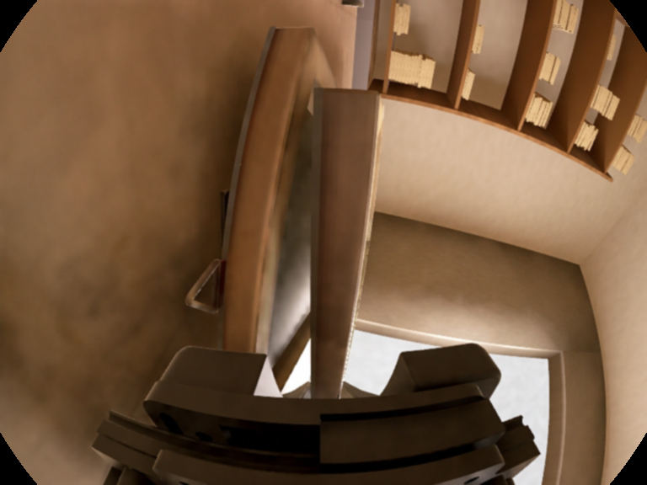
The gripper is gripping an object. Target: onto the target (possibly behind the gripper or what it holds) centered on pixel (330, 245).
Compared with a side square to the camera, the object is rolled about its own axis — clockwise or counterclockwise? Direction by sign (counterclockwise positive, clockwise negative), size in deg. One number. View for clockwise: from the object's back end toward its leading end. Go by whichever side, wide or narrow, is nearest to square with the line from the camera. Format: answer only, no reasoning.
27
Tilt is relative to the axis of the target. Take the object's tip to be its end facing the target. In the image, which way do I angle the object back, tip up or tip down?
Tip up
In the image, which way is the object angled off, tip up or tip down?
Tip down
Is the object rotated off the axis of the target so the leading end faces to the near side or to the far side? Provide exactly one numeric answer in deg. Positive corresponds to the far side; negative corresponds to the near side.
0
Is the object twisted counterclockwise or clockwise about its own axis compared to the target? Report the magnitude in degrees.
21 degrees counterclockwise
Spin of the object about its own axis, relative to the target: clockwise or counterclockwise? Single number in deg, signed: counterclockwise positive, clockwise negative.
21
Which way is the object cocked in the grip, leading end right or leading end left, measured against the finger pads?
left
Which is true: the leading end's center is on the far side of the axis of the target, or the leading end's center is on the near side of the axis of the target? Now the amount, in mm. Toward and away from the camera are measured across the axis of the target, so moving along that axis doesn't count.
Can't tell exactly from this view: probably between 3.0 mm to the far side and 22.0 mm to the far side. I'd look again from closer, or from another side.
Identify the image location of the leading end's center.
[351, 229]
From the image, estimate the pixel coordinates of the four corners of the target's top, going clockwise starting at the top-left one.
[313, 22], [362, 157], [334, 297], [249, 459]
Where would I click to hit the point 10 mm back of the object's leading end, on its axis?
[365, 231]
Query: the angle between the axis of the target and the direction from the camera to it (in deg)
82
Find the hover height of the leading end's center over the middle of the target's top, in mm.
10.7
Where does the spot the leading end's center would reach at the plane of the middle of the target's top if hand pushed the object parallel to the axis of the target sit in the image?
[337, 226]
